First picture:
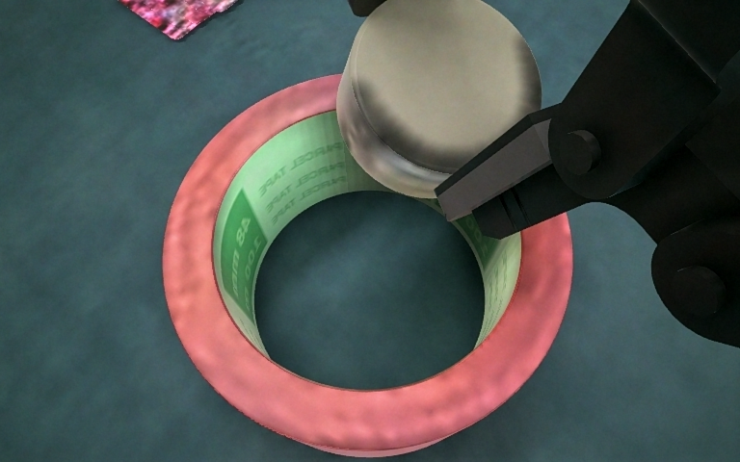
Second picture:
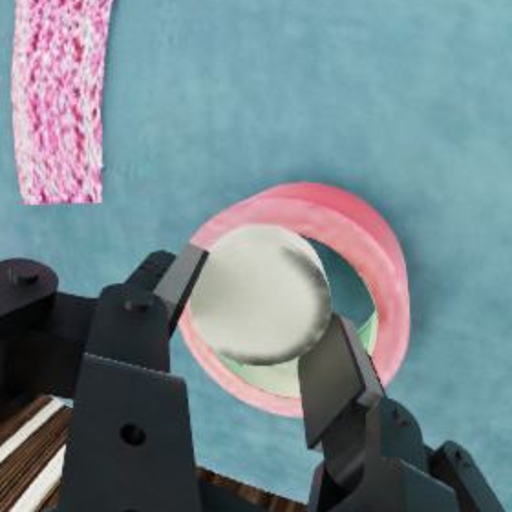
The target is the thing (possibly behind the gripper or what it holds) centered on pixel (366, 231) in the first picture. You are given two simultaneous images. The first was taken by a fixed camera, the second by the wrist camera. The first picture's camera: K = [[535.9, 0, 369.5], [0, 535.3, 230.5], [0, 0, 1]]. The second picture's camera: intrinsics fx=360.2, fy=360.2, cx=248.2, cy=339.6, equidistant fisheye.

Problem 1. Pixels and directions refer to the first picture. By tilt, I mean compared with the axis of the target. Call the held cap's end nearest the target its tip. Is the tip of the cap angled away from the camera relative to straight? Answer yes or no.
yes
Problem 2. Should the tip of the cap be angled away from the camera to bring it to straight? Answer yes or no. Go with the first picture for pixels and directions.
no
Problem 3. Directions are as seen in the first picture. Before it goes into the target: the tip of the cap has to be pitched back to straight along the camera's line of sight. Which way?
Toward the lens
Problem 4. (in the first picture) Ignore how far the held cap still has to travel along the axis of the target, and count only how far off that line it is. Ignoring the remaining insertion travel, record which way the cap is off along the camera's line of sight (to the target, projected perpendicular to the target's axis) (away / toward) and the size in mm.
Away, 22.1 mm
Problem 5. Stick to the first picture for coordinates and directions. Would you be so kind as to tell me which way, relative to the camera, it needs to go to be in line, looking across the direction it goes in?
Toward the camera
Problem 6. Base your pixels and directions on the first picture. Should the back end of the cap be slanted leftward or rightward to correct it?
It should be slanted leftward.
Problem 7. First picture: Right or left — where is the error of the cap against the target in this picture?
Right
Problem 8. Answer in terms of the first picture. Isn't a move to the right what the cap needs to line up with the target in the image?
No
